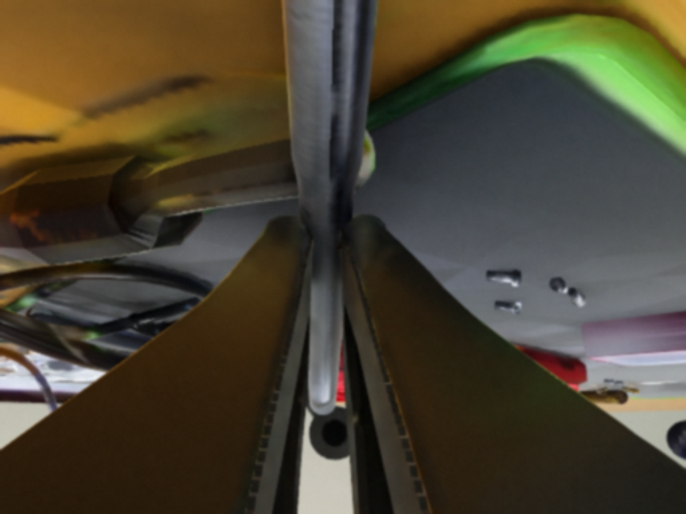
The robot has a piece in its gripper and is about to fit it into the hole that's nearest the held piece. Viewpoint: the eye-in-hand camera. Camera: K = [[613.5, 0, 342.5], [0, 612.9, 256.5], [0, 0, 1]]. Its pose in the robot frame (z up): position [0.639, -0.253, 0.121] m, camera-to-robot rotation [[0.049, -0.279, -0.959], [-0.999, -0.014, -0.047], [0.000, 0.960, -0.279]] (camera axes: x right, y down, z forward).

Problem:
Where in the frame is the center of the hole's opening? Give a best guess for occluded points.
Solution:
[335, 432]

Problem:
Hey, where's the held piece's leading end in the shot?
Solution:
[322, 401]

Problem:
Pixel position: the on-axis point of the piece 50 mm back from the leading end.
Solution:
[323, 331]

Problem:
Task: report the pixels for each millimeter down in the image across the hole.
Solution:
3.5

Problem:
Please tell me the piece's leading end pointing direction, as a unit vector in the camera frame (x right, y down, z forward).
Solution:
[-0.03, 0.48, 0.87]

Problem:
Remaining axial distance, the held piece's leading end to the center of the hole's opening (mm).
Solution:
Can't tell exactly from nearly end-on: probably 9 to 29 mm. A side view would settle it.

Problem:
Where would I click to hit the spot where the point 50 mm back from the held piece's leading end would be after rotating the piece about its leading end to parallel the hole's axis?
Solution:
[327, 388]

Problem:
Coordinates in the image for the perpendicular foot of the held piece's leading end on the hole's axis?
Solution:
[338, 432]

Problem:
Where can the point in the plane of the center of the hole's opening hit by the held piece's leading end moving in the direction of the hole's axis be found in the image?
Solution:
[321, 405]

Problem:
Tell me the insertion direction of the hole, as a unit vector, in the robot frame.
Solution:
[-1.00, 0.00, 0.00]

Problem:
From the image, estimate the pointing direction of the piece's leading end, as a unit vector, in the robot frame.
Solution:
[-0.98, -0.01, 0.22]

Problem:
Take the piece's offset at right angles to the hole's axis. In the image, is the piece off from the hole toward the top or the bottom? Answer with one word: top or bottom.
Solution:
top

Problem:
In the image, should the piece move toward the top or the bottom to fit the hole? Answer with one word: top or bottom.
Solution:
bottom

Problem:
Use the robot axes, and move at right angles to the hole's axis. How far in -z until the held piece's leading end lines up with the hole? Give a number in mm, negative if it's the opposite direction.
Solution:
-7.9

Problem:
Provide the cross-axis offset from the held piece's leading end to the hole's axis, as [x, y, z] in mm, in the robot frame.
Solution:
[0.0, -4.1, 7.9]

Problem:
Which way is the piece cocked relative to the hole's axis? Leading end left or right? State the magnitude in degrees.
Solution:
right, 1 deg

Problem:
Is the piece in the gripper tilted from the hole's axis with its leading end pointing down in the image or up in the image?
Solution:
down

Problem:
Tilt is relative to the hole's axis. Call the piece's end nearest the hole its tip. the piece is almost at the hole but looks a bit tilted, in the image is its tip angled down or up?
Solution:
its tip is angled down.
